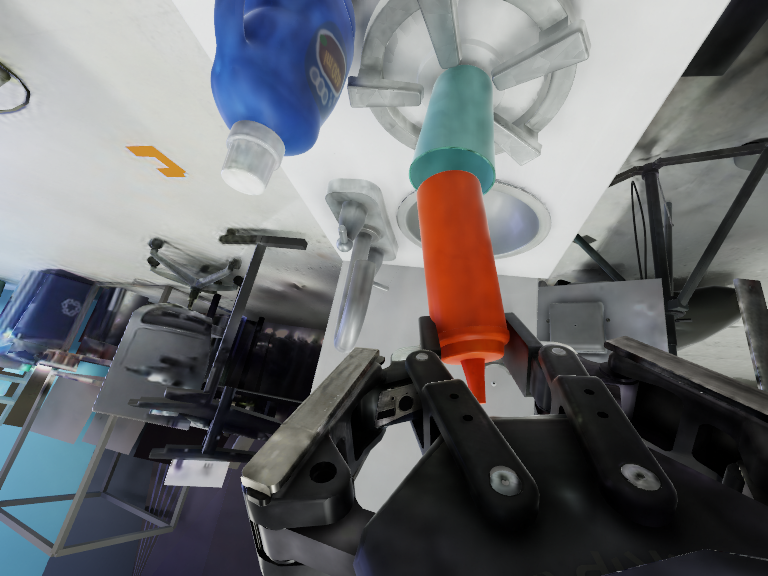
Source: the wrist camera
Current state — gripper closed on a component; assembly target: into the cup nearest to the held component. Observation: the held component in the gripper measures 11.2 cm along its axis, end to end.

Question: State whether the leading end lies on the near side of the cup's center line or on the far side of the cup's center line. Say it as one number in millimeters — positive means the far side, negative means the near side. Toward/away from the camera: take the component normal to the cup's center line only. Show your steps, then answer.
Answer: Leading end at (447, 191), cup at (450, 178)
Gap along the axis ≈ 11.0 mm
Pushed straight in, it lands at (450, 174)
Its miss has a component of 3.4 px to the near side
Scale that way ≈ 1.16 px/mm
Offset = 3.4 / 1.16 = 2.9 mm
=> -2.9
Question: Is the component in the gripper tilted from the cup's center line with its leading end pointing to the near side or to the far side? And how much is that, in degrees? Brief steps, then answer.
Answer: If it were straight, the component would be seen about 54° from end-on
It's seen about 52° from end-on
Its back end leans 54 - 52 = 2° to the near side, so its leading end points to the far side
=> Far side, 2°
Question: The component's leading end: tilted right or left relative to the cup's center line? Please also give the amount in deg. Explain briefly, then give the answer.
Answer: Leading end at (447, 191)
50 mm back along its center line: (459, 272)
If it were straight, that would be at (436, 274)
The difference has a component of 23.0 px right
At about 2.04 px/mm, that's 23.0 / 2.04 = 11.3 mm
Its back end leans asin(11.3 / 50) = 13° that way, so its leading end points left
=> Left, 13°
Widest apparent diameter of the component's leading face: 65 px
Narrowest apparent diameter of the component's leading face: 40 px
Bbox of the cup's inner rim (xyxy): [410, 148, 493, 202]
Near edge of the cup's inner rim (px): (455, 148)
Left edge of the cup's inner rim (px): (410, 174)
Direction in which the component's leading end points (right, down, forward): [-0.04, -0.92, 0.40]
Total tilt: 13°
